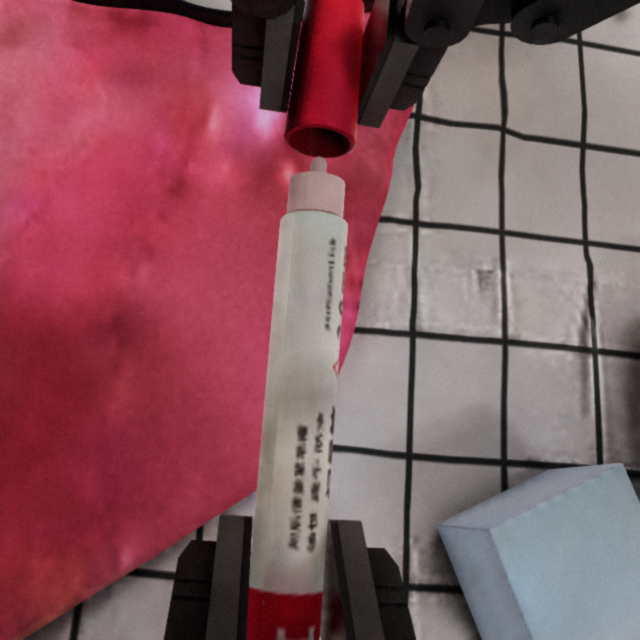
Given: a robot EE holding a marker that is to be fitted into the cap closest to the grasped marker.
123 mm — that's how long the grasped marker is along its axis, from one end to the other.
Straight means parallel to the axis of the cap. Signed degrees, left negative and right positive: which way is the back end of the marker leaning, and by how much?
+2°

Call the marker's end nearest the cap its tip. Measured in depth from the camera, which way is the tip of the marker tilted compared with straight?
Toward the camera

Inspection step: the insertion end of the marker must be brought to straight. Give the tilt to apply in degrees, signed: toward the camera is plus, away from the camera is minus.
-2°
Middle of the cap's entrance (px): [319, 142]
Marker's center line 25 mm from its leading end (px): [311, 263]
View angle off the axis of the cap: 63 deg
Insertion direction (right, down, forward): [0.10, -0.97, 0.23]
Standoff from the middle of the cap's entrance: 3.5 mm
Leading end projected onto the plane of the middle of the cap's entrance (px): [320, 142]
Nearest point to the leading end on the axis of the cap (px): [318, 157]
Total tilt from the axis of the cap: 3 deg
